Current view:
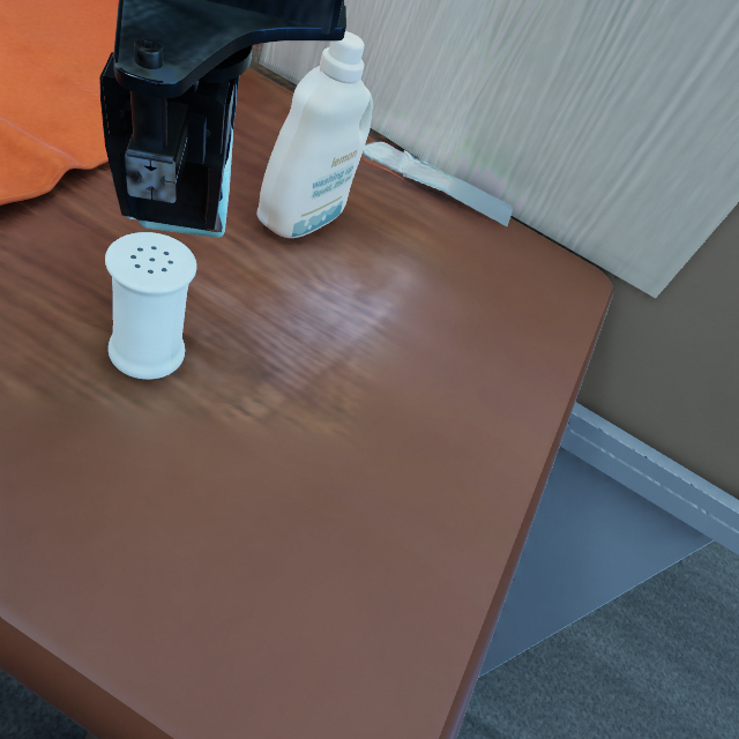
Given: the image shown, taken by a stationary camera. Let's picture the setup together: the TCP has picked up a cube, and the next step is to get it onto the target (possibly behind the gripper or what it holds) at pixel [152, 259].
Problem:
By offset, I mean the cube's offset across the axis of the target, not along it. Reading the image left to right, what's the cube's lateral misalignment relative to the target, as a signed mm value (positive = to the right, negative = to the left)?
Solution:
+9.3 mm
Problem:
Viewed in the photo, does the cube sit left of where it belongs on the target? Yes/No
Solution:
No
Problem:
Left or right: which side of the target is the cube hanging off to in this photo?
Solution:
right
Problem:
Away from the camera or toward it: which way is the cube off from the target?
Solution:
toward
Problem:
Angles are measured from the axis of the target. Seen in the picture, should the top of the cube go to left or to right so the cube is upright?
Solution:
right
